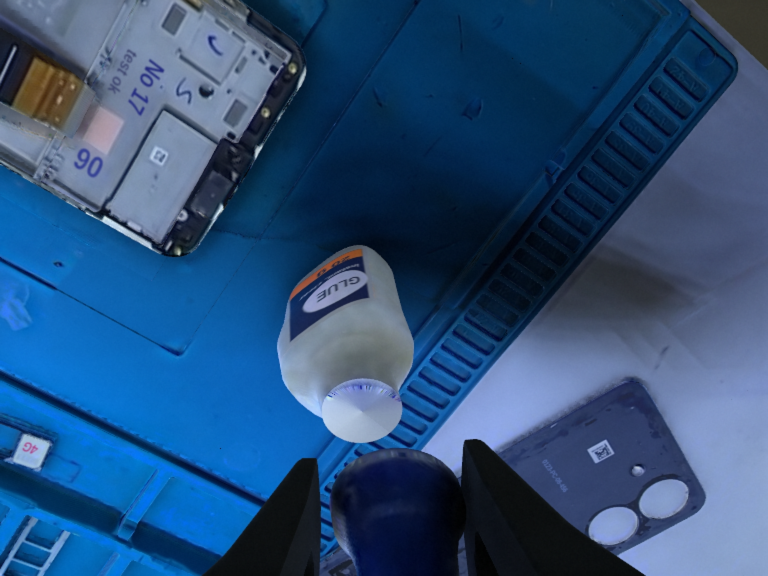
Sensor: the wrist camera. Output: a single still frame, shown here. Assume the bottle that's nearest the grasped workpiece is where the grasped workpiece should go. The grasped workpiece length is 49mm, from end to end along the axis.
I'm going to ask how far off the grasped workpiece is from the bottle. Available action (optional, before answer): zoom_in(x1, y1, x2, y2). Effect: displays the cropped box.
zoom_in(200, 176, 600, 576)
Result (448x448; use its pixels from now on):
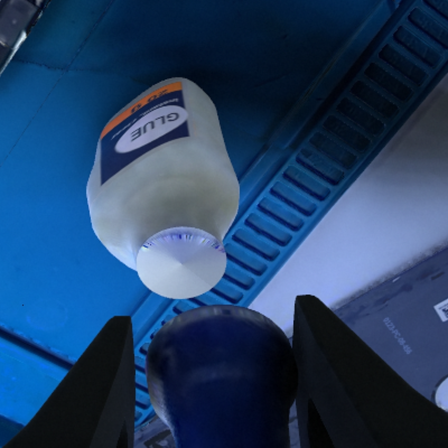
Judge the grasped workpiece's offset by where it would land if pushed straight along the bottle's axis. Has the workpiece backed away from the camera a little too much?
No
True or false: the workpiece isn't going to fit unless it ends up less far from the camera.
False
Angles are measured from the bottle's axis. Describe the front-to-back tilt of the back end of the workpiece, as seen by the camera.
Leaning toward the camera
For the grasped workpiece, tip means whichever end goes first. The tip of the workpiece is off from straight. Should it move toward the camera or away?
toward
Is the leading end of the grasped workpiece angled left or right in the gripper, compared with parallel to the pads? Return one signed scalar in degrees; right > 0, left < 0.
-3
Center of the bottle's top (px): (181, 264)
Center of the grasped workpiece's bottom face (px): (219, 361)
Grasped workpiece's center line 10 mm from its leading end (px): (226, 406)
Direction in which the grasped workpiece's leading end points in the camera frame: [-0.08, -0.33, 0.94]
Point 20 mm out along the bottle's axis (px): (187, 329)
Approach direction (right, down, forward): [-0.08, -0.38, 0.92]
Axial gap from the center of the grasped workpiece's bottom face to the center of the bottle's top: 33 mm
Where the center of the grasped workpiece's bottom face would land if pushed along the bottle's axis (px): (202, 248)
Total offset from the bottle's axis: 5 mm
